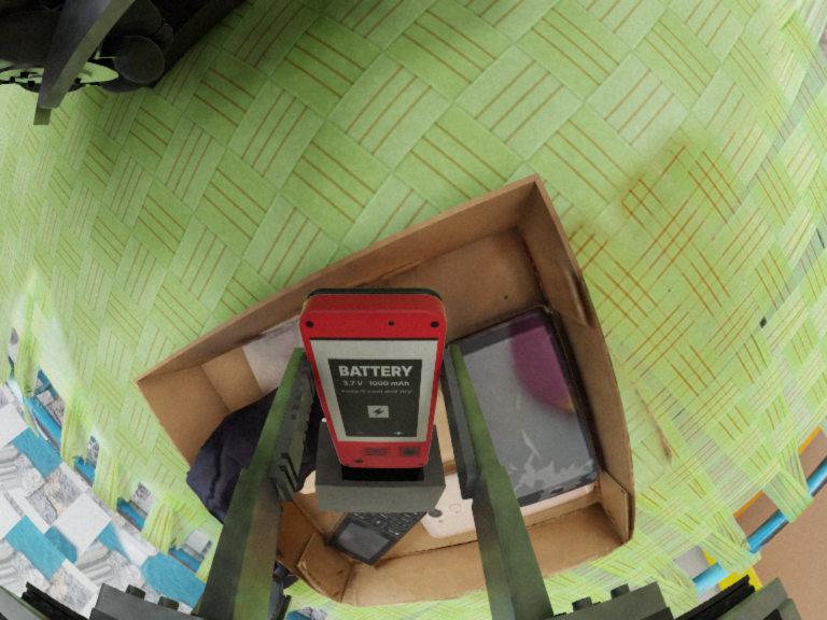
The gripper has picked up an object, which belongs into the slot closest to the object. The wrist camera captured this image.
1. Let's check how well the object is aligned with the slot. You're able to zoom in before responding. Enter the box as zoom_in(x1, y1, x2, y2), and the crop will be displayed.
zoom_in(210, 230, 510, 530)
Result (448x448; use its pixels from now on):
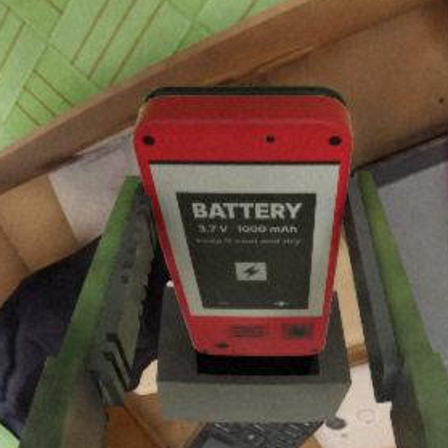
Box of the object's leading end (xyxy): [203, 326, 316, 356]
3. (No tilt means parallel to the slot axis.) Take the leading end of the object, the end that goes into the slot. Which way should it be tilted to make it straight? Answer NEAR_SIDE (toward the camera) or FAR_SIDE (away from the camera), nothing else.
NEAR_SIDE
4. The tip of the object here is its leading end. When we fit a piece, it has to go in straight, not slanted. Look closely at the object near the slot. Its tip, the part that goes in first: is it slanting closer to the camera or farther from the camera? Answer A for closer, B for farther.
B
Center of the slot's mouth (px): (257, 360)
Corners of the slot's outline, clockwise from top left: (195, 344), (316, 345), (320, 374), (195, 374)
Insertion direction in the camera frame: [-0.14, 0.80, 0.58]
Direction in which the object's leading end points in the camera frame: [-0.03, 0.75, 0.66]
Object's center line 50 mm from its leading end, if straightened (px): (273, 257)
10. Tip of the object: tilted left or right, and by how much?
Right by 6°
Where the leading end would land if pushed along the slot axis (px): (257, 356)
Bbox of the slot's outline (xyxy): [195, 344, 320, 374]
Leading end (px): (259, 341)
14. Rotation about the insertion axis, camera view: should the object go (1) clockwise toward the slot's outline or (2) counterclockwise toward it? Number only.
2
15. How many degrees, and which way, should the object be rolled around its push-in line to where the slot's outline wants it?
3° counterclockwise.
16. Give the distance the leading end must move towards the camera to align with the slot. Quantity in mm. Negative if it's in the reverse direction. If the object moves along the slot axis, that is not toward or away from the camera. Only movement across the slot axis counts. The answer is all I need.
2
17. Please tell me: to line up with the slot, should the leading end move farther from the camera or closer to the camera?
Closer
